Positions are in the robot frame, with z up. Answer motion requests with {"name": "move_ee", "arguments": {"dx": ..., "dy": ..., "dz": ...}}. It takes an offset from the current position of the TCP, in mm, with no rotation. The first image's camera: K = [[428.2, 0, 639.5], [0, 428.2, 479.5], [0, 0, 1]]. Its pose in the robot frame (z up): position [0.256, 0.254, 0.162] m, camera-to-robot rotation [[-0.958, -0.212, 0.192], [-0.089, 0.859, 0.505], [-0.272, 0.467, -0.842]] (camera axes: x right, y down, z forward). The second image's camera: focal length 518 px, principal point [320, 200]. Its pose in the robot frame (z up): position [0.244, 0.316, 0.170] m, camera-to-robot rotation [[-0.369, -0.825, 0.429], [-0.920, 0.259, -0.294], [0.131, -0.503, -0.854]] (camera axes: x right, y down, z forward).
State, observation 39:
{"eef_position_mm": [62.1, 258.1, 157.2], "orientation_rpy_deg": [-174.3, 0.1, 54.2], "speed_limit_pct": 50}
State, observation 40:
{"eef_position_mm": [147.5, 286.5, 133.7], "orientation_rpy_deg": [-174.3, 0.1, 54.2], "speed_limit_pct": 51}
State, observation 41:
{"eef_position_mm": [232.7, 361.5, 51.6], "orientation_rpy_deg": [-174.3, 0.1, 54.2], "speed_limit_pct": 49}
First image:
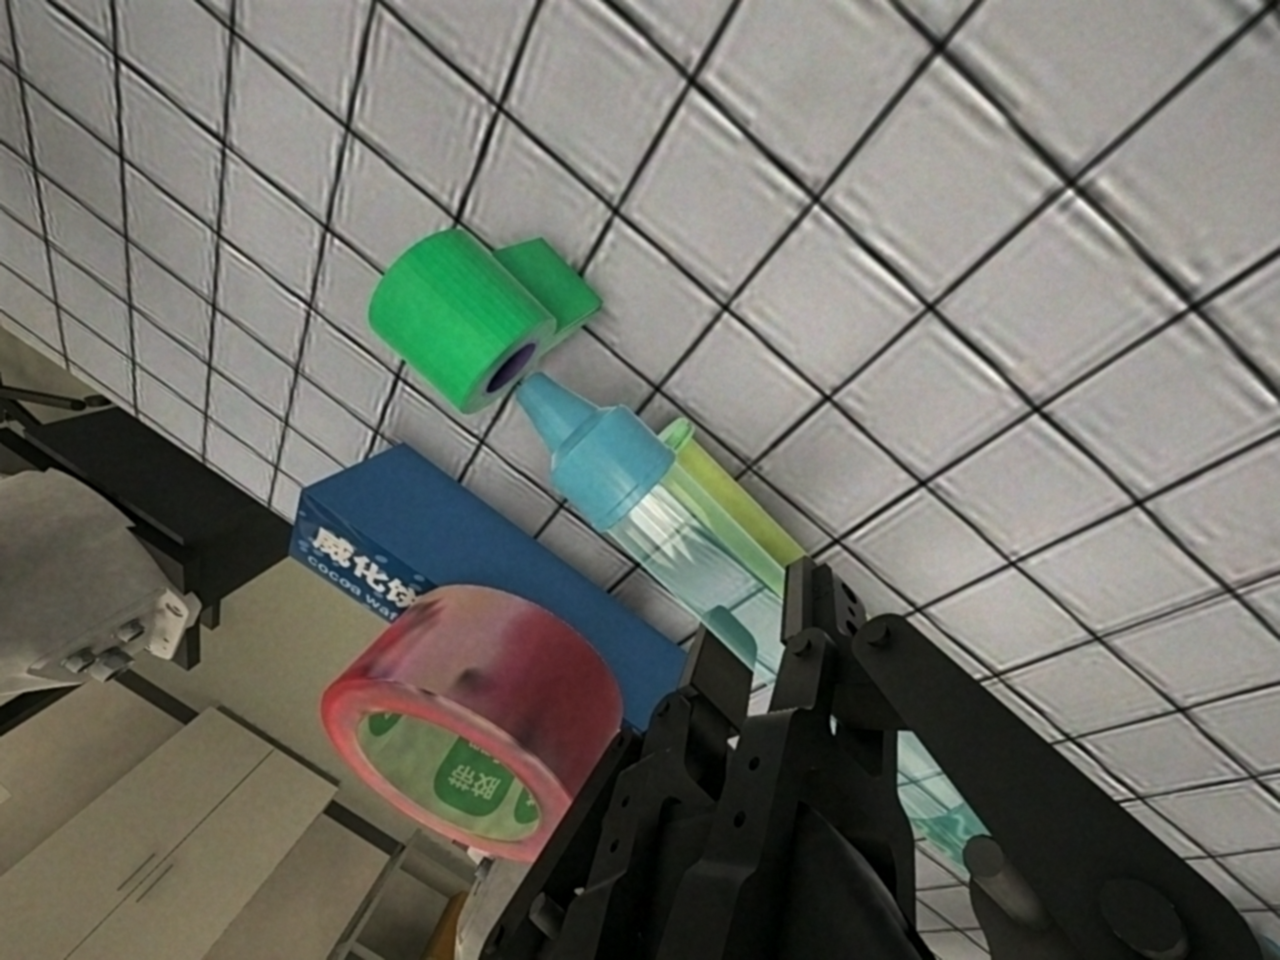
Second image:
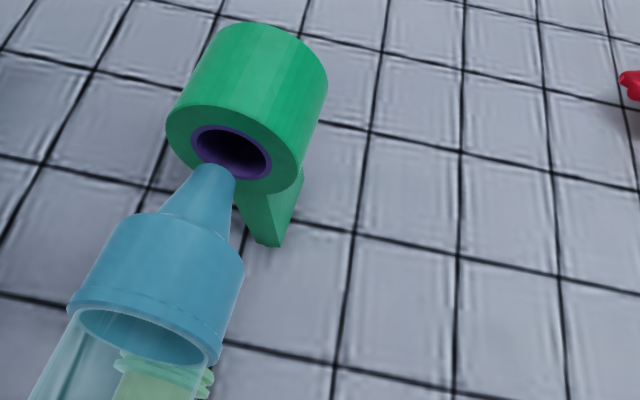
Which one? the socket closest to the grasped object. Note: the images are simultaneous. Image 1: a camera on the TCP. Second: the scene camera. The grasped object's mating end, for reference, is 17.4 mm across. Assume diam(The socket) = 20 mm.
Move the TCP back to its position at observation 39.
{"name": "move_ee", "arguments": {"dx": -170.6, "dy": -103.4, "dz": 105.6}}
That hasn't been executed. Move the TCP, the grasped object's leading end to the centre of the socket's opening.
{"name": "move_ee", "arguments": {"dx": 3.1, "dy": -5.1, "dz": 3.4}}
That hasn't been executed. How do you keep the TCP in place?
{"name": "move_ee", "arguments": {"dx": 0.0, "dy": 0.0, "dz": 0.0}}
